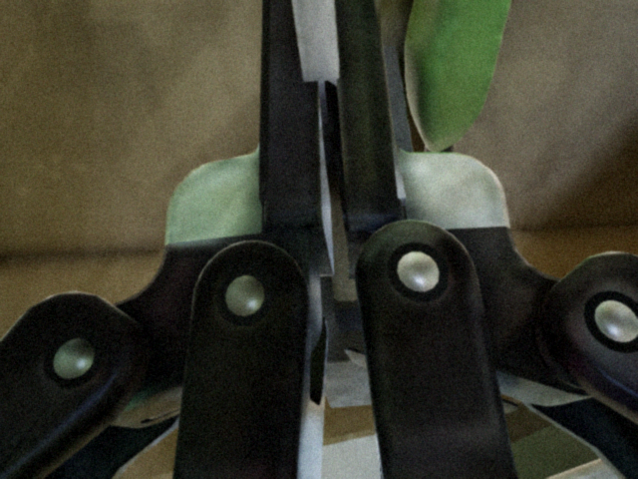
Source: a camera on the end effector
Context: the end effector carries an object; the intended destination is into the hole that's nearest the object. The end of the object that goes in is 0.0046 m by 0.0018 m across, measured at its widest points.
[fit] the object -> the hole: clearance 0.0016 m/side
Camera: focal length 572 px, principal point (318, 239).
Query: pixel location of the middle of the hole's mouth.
(353, 319)
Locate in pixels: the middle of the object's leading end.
(346, 298)
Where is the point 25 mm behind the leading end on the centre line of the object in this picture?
(338, 222)
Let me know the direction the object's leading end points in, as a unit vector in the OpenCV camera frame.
[0.09, 0.59, 0.80]
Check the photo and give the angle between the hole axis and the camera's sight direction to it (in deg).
21°
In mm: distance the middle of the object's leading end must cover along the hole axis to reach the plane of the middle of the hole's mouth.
3 mm
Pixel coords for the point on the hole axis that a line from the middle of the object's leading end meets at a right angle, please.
(352, 313)
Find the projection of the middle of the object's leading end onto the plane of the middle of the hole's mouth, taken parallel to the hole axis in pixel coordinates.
(347, 303)
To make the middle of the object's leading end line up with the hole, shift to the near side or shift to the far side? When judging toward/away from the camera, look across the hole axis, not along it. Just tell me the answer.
near side
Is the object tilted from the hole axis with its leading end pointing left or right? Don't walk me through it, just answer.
left
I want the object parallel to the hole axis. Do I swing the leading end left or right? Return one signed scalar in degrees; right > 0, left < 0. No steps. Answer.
2
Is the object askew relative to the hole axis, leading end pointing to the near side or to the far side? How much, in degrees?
near side, 7°
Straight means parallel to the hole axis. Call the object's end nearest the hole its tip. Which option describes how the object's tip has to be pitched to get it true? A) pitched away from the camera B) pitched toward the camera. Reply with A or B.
A
